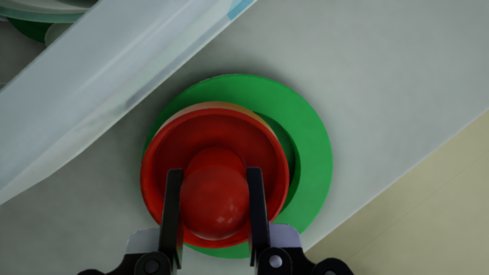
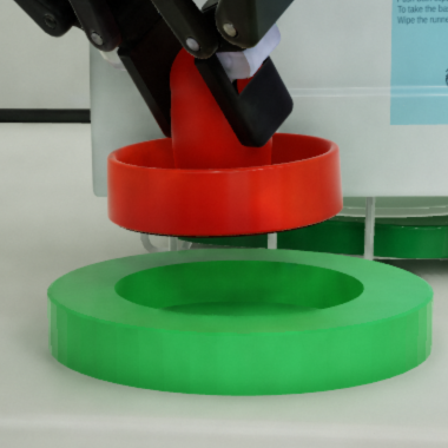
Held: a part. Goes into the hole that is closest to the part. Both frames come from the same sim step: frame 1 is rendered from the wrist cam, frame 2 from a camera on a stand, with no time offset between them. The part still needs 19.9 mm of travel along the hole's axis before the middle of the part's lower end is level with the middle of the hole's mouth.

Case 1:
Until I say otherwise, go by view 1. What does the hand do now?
Swing the part's tail end 2.1° toward the camera, pivoting on its leading end. Move the part 13 mm right and 10 mm away from the camera. Then guide it straight in.
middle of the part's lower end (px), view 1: [216, 168]
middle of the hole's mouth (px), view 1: [239, 172]
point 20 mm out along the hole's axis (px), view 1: [242, 182]
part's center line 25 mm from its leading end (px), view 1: [215, 185]
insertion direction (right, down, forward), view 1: [-0.09, -0.20, 0.98]
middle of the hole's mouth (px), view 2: [238, 286]
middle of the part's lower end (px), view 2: [224, 213]
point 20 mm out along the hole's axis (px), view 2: [238, 223]
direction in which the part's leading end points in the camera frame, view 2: [0.06, 0.97, 0.23]
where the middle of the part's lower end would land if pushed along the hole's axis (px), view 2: [224, 274]
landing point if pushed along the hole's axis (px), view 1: [216, 159]
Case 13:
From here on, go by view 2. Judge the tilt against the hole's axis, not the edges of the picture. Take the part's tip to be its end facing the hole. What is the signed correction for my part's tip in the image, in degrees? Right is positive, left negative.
-2.1°
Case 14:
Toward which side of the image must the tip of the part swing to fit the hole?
Left
